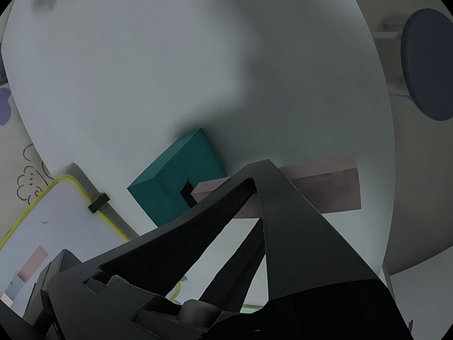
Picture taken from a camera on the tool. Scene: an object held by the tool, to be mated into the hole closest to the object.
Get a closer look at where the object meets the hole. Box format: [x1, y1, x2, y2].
[140, 40, 360, 260]
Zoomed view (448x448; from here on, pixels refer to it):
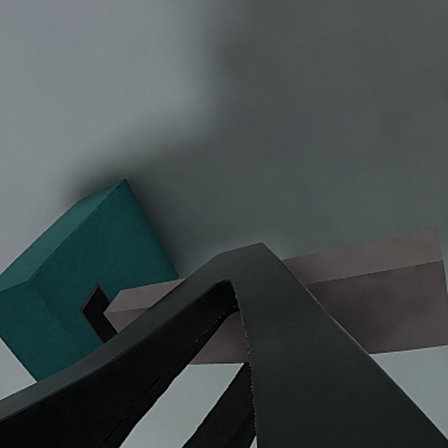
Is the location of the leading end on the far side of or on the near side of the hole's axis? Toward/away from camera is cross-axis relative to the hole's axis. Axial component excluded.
Near side
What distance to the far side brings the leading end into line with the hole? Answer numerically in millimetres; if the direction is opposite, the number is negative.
7
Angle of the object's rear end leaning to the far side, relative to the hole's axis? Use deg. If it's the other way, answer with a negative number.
-13
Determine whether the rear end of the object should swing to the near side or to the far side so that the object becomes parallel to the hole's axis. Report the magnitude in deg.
Far side, 13°
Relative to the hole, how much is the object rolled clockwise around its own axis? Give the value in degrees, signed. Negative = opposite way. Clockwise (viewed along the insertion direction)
-2
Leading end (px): (132, 328)
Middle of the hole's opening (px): (110, 327)
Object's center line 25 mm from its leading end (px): (209, 321)
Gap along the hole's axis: 12 mm
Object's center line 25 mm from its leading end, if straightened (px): (217, 307)
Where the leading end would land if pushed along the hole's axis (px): (97, 336)
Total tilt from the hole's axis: 14°
